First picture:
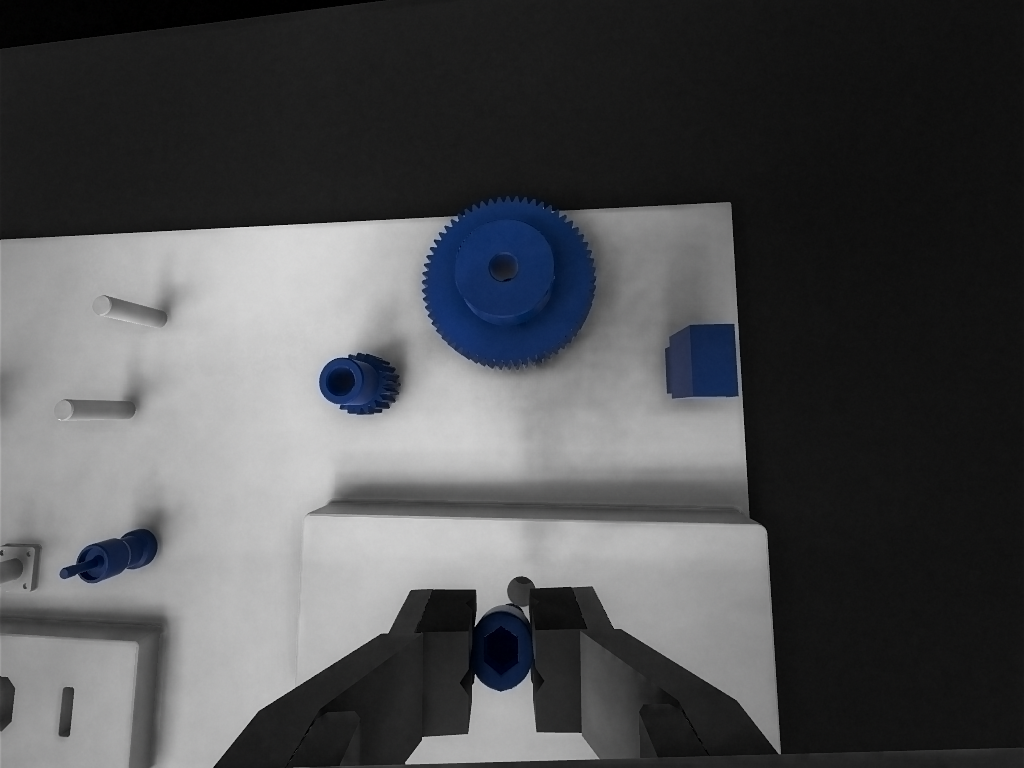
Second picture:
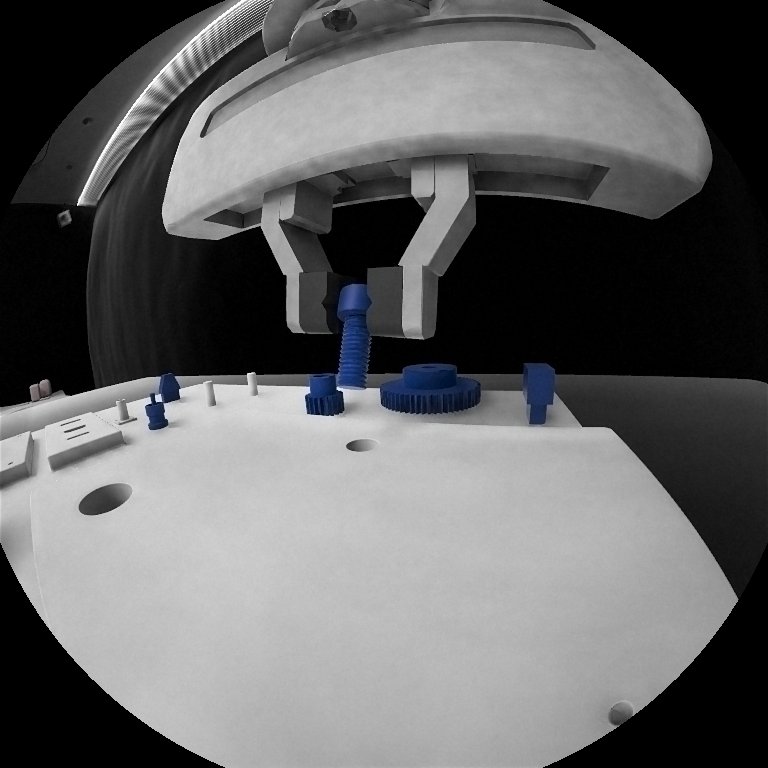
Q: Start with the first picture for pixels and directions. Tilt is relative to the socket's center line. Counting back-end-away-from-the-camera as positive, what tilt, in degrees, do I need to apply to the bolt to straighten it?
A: 21 degrees
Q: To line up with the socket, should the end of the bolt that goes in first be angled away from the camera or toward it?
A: toward
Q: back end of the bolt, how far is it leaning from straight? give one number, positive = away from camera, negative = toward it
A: -21°
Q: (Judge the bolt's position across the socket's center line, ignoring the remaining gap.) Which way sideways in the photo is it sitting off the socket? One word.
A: left
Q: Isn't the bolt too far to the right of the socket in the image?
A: No
